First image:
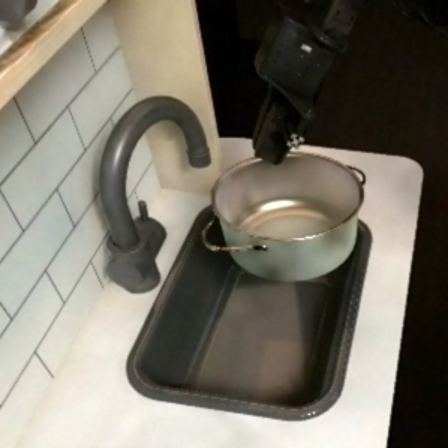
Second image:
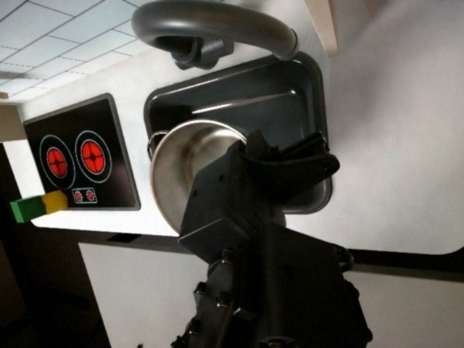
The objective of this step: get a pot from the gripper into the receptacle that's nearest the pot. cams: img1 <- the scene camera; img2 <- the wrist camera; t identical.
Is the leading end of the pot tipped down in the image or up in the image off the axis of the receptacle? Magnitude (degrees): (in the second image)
0 degrees
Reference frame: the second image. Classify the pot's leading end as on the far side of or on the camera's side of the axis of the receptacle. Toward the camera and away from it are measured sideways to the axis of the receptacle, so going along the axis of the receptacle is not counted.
Camera's side
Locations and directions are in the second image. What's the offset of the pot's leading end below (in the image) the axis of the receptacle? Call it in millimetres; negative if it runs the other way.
31.1
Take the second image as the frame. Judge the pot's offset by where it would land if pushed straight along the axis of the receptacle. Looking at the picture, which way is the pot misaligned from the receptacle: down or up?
Down
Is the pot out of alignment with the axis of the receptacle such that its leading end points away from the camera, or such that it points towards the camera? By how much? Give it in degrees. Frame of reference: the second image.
4 degrees away
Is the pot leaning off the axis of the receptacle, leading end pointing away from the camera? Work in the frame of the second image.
Yes
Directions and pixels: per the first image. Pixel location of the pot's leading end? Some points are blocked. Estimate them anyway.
[292, 244]
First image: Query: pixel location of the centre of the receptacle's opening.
[260, 291]
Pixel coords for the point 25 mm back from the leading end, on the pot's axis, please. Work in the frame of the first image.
[290, 220]
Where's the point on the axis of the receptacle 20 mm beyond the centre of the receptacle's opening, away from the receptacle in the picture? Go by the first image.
[258, 275]
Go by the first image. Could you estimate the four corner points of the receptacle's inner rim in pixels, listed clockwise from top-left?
[211, 200], [367, 220], [326, 413], [125, 381]
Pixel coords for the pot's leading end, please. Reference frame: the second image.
[227, 175]
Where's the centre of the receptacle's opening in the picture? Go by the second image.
[223, 147]
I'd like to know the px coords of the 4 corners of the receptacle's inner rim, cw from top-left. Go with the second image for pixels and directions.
[142, 99], [310, 52], [326, 208], [167, 208]
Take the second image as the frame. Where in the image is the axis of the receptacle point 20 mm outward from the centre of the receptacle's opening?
[215, 150]
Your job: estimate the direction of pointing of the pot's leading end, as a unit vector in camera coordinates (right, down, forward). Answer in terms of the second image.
[0.37, -0.21, 0.90]
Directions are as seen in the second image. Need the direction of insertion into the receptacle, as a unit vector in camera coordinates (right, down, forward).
[0.43, -0.24, 0.87]
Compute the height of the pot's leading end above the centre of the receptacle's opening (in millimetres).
41.6
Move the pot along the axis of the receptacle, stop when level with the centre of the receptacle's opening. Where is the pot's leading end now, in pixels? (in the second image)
[242, 166]
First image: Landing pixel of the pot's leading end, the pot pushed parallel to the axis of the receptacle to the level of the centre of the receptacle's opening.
[294, 278]
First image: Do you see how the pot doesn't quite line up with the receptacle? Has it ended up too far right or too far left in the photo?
It's ended up too far right.
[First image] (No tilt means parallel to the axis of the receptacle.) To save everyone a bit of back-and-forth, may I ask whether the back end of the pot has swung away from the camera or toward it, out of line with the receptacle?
Away
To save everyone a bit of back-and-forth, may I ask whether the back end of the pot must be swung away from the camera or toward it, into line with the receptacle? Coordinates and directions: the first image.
Toward
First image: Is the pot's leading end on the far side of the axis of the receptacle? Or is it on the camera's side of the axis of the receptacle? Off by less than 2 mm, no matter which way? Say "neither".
Far side
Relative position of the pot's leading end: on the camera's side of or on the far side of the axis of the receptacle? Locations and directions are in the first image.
Far side
